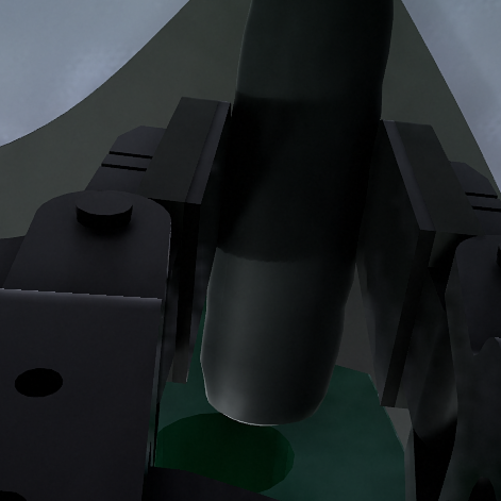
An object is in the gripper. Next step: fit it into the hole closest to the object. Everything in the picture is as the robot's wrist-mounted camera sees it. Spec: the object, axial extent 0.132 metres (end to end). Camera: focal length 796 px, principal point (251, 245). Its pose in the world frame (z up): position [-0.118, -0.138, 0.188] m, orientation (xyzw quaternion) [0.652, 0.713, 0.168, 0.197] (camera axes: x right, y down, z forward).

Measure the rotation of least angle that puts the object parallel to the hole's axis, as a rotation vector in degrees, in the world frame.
[0, 4, 3]

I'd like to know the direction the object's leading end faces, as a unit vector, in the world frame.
[1.00, -0.06, 0.08]

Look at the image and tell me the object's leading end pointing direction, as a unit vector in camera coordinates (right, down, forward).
[-0.13, 0.89, 0.43]

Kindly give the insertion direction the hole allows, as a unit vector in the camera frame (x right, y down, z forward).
[-0.07, 0.86, 0.50]

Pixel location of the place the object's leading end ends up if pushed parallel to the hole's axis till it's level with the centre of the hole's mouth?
(254, 459)

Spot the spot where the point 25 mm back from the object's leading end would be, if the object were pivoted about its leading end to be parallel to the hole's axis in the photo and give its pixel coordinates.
(271, 288)

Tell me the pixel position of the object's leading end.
(258, 412)

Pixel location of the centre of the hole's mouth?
(221, 452)

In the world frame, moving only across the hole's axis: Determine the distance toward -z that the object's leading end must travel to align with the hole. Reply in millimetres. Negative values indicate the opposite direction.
+0.8

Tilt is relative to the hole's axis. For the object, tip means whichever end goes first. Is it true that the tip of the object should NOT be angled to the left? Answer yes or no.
yes

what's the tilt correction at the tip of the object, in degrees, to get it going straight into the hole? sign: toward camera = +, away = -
-4°

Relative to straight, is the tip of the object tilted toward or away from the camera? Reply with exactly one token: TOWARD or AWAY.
TOWARD

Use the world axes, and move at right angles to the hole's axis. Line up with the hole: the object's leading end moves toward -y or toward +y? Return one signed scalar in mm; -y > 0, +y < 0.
+5.8

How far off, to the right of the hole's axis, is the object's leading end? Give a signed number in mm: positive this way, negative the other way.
+5.8

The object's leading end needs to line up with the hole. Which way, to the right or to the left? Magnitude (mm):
5.8 mm left

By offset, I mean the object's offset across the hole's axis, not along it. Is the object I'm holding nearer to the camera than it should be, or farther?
It's nearer than it should be.

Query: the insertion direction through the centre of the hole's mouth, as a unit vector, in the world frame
[1.00, 0.00, 0.00]
